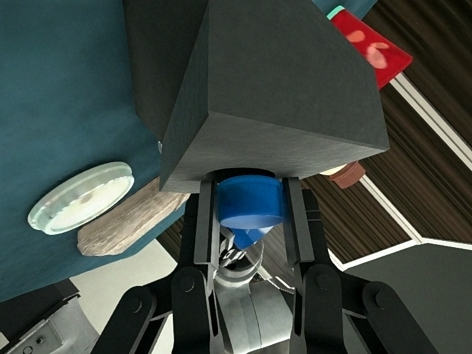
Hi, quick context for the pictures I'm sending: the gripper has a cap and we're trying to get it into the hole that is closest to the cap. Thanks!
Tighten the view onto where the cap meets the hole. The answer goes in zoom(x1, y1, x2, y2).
zoom(150, 130, 300, 280)
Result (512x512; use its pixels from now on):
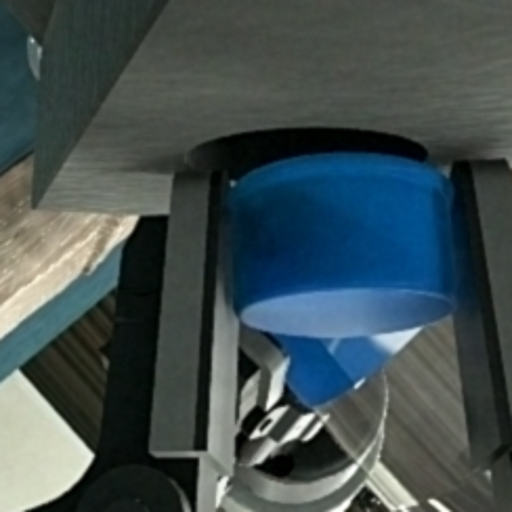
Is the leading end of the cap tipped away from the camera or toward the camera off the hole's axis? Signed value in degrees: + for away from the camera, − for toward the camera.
11
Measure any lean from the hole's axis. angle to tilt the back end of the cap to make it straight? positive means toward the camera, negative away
-11°
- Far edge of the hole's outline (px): [309, 186]
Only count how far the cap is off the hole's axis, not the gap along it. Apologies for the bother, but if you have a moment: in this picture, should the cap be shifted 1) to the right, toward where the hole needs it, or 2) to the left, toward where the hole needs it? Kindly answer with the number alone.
2
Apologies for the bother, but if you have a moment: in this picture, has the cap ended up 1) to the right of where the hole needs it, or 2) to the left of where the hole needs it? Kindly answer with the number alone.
1
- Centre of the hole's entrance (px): [306, 160]
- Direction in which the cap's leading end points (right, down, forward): [-0.01, -0.90, 0.43]
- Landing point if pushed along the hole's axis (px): [339, 163]
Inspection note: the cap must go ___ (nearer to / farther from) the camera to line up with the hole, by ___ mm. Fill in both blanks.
Nearer to, 2 mm
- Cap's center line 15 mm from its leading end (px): [344, 297]
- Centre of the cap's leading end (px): [340, 195]
